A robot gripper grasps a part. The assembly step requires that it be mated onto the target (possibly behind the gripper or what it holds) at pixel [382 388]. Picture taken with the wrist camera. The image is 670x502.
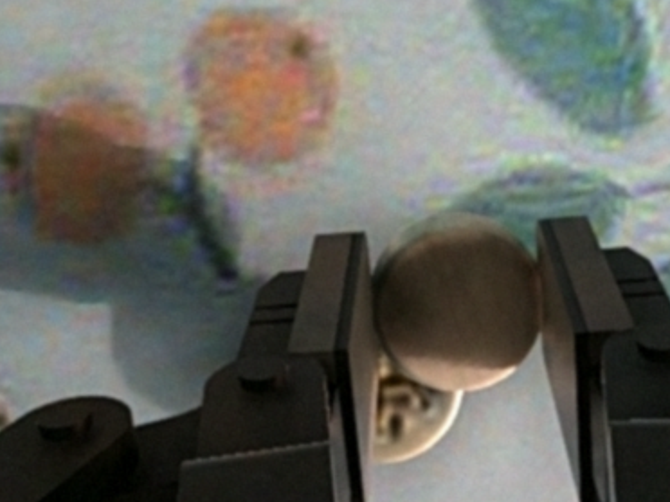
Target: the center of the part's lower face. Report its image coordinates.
(455, 290)

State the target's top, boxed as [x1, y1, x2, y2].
[302, 310, 461, 464]

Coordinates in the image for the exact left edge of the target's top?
(302, 403)

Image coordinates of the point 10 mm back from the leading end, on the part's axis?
(457, 310)

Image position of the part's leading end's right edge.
(537, 276)

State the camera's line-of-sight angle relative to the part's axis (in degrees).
16°

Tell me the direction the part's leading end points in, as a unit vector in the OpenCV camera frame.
[-0.02, -0.17, 0.98]

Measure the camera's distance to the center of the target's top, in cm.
17.5 cm

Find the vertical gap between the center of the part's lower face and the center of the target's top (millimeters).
2.7 mm

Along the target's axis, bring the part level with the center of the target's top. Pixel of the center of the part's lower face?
(454, 286)

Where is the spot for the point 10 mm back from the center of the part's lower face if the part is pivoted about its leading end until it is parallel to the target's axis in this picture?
(461, 306)

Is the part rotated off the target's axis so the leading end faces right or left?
right

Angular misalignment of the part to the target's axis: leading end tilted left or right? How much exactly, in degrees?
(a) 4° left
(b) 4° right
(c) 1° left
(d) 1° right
b

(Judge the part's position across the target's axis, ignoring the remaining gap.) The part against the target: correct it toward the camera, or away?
away

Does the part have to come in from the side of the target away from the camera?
No

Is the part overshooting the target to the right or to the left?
right

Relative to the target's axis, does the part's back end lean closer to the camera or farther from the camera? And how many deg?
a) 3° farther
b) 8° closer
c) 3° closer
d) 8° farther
a
